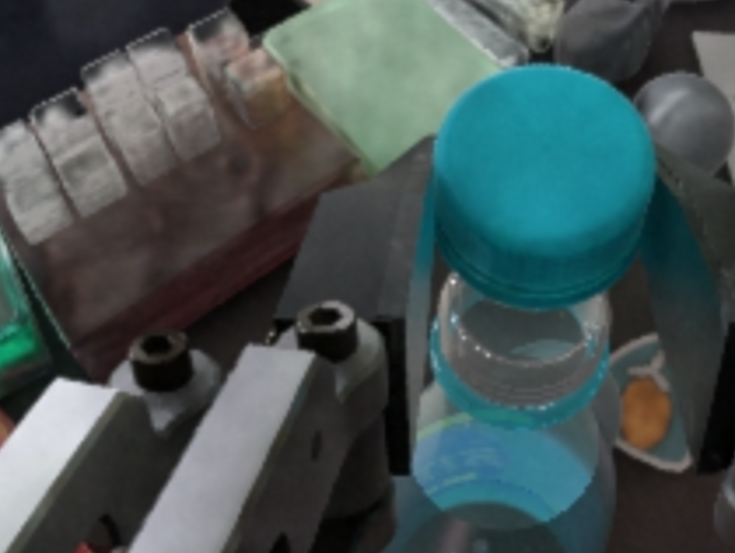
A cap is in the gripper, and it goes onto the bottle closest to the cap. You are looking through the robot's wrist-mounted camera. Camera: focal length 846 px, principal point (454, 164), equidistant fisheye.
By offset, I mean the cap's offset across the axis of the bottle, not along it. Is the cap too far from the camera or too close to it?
Too far from the camera, by 11.1 mm.
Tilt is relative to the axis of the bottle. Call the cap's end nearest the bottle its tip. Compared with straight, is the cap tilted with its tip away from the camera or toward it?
It's tilted with its tip away from the camera.
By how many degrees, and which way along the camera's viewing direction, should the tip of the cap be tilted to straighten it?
9° toward the camera
